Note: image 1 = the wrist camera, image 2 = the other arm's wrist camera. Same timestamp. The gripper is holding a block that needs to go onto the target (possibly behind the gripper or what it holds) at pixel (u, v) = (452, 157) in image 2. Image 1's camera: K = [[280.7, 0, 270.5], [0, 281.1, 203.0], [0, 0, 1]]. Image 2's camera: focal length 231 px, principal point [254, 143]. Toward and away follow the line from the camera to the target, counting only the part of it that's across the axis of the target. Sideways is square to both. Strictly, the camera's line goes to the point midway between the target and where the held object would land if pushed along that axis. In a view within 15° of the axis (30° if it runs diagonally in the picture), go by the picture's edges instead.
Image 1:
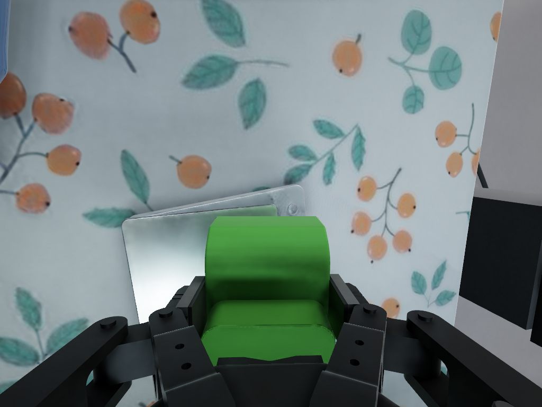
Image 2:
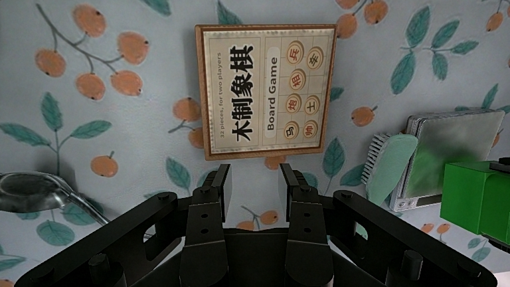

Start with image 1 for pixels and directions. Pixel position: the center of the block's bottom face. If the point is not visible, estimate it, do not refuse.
[267, 264]

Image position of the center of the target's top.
[213, 283]

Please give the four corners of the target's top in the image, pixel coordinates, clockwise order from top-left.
[118, 219], [277, 199], [287, 334], [146, 370]

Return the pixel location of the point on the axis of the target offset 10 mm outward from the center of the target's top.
[214, 290]

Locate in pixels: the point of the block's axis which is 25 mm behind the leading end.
[267, 282]

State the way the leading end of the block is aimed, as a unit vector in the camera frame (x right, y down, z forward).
[-0.02, -0.18, 0.98]

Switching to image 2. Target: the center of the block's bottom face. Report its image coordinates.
[466, 188]

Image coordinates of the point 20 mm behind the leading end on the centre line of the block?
[486, 195]

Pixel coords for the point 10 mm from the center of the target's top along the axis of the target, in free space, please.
[461, 161]

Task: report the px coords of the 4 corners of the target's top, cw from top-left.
[421, 119], [507, 109], [477, 187], [402, 200]

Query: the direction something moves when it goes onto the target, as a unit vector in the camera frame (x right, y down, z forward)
[-0.17, -0.38, 0.91]

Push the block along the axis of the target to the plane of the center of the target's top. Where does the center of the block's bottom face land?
[454, 181]

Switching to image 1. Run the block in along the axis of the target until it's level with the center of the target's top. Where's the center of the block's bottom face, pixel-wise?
[261, 256]

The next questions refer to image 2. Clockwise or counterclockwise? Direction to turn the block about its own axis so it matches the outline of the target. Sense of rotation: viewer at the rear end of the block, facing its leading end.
Counterclockwise

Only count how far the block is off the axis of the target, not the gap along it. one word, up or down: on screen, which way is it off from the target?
down

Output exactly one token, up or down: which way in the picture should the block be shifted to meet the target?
up

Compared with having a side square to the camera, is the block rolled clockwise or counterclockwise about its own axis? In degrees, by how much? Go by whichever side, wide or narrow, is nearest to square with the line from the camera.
19° counterclockwise

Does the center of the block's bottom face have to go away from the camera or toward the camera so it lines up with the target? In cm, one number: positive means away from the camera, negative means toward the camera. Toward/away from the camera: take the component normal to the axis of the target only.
-2.82

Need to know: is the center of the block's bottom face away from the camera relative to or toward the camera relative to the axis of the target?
Away

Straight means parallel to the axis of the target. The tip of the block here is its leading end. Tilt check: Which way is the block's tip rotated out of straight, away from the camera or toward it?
The tip is rotated 7° away from the camera.

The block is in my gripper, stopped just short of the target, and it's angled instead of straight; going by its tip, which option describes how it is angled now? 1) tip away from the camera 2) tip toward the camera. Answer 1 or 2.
1
